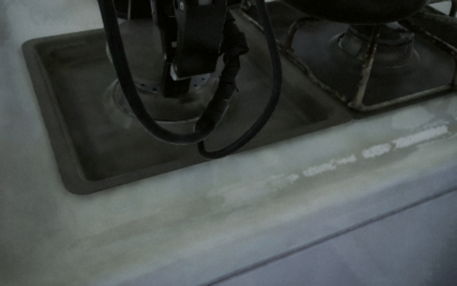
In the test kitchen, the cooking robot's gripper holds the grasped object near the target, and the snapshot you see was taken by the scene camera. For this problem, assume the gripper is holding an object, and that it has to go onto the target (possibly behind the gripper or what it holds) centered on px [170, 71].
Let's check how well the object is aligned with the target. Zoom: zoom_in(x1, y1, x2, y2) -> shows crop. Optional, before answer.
zoom_in(80, 0, 260, 180)
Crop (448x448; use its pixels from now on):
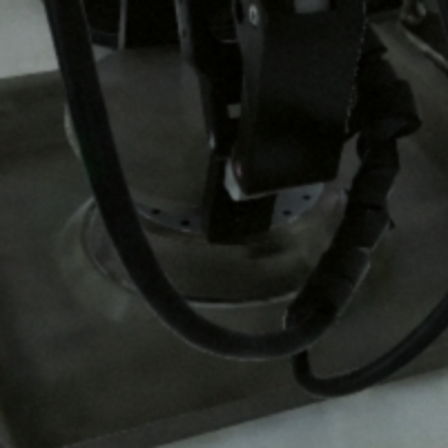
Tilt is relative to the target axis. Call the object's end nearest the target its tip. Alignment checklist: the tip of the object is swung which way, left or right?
left
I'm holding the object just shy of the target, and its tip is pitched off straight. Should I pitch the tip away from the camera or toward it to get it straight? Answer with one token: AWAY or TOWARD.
TOWARD
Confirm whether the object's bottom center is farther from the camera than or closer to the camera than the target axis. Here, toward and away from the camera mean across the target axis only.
farther
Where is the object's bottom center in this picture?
[190, 128]
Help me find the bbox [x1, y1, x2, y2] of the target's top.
[123, 130, 324, 233]
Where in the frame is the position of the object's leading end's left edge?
[64, 117]
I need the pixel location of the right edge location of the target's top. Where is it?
[324, 176]
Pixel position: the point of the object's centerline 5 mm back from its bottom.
[192, 117]
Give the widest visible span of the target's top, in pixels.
201 px
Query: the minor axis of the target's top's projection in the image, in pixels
102 px
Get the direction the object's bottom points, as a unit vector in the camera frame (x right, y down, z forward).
[-0.21, 0.61, 0.76]
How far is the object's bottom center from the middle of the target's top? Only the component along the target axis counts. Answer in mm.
14.7 mm
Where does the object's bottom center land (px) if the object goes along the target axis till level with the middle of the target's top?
[192, 167]
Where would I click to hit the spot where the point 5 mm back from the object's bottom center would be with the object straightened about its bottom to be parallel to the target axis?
[190, 115]
